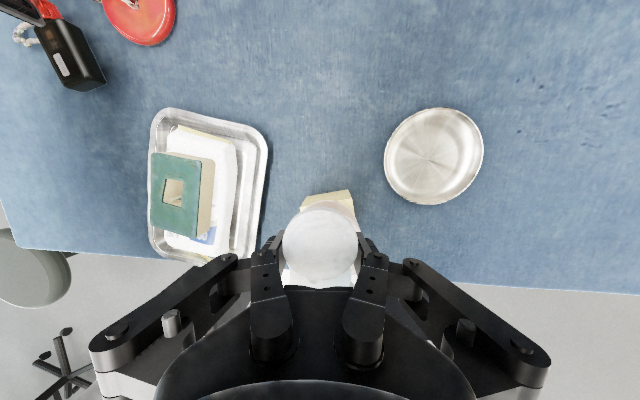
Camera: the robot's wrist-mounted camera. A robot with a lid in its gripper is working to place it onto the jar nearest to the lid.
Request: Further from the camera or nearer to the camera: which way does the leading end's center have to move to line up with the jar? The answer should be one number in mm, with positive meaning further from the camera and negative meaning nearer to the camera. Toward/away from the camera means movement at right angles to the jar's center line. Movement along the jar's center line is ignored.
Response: 30
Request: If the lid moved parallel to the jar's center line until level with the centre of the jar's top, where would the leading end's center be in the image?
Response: x=320, y=239
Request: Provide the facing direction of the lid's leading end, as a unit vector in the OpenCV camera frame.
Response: [0.01, -0.22, 0.97]
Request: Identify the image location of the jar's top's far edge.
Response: x=316, y=301
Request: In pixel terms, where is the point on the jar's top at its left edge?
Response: x=289, y=271
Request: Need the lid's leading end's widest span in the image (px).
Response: 71 px
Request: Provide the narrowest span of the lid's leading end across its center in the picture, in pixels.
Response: 66 px
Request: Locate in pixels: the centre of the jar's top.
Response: x=320, y=275
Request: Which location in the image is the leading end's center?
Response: x=320, y=240
